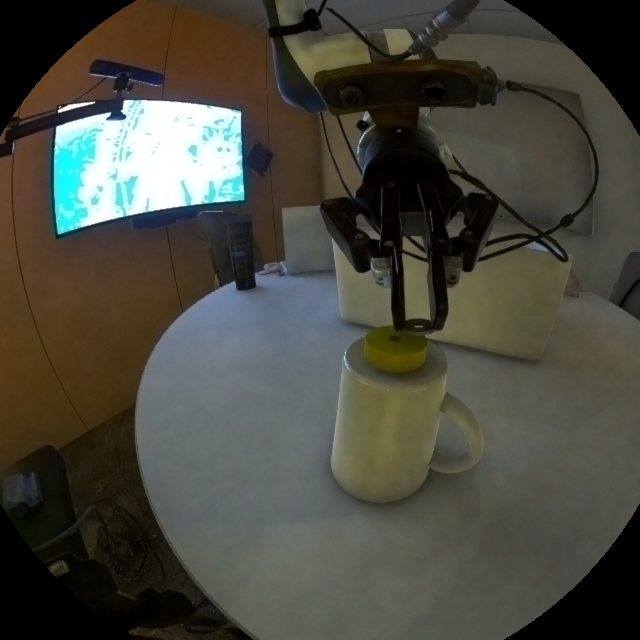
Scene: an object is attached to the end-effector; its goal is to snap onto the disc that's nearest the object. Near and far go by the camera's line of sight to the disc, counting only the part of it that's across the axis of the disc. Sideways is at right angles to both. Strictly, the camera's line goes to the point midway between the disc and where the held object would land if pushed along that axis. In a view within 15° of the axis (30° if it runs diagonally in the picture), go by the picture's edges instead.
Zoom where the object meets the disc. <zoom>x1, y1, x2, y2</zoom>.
<zoom>310, 280, 520, 490</zoom>
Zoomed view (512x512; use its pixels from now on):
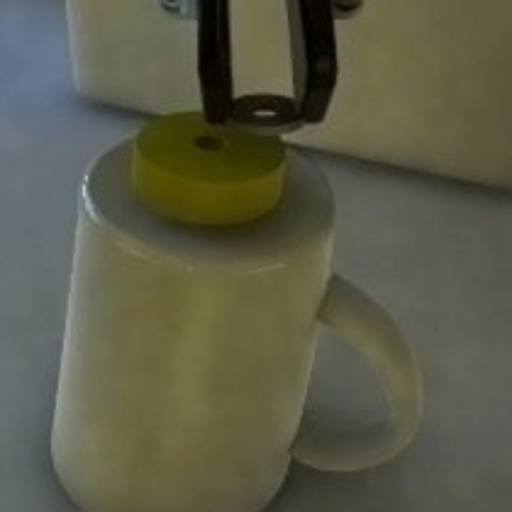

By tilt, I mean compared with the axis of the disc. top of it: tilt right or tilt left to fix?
right

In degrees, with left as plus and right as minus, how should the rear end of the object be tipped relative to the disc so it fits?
-4.8°

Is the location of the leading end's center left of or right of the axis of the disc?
right

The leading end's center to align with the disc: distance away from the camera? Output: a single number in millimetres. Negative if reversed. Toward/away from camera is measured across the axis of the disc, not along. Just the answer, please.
1.5

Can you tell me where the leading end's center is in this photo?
[264, 117]

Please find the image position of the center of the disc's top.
[210, 142]

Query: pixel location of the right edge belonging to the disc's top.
[287, 150]

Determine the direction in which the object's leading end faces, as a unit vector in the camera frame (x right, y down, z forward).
[0.12, 0.93, 0.35]

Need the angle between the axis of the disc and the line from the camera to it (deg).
62.7°

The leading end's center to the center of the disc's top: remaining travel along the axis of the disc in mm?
8.3 mm

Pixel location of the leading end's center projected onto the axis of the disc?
[213, 109]

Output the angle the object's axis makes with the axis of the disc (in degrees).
5.0°
